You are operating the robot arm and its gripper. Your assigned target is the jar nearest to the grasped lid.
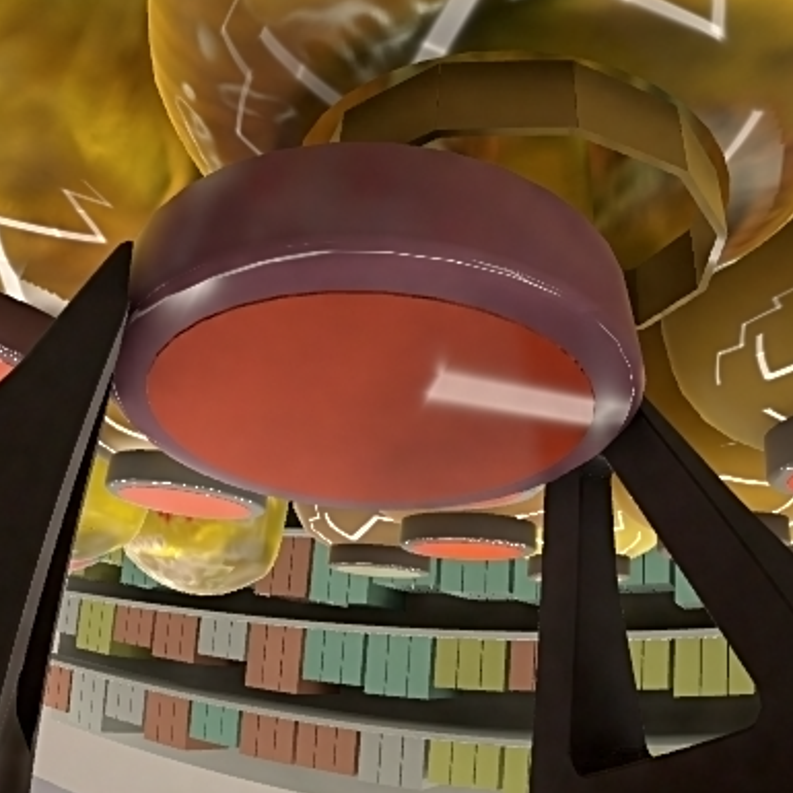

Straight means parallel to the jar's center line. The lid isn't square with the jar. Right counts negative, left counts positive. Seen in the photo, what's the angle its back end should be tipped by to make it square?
3°
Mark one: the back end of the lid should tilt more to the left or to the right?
left
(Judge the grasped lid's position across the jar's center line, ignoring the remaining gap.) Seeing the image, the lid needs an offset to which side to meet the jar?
The right
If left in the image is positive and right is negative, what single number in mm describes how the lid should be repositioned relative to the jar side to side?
-20 mm
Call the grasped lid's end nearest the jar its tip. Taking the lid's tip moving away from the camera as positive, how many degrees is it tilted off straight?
8°
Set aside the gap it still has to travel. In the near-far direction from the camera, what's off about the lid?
It's too far from the camera.
